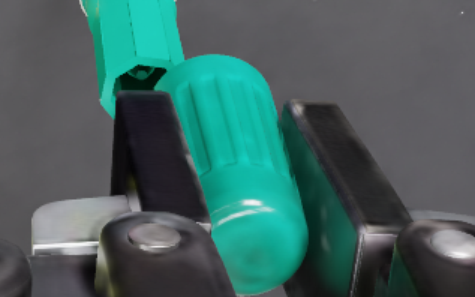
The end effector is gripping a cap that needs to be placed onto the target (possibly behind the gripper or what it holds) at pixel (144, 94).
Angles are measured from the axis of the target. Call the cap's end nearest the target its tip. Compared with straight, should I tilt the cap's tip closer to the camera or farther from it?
Closer to the camera.
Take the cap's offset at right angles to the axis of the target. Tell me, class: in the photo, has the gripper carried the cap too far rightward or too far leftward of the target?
It has carried it too far rightward.
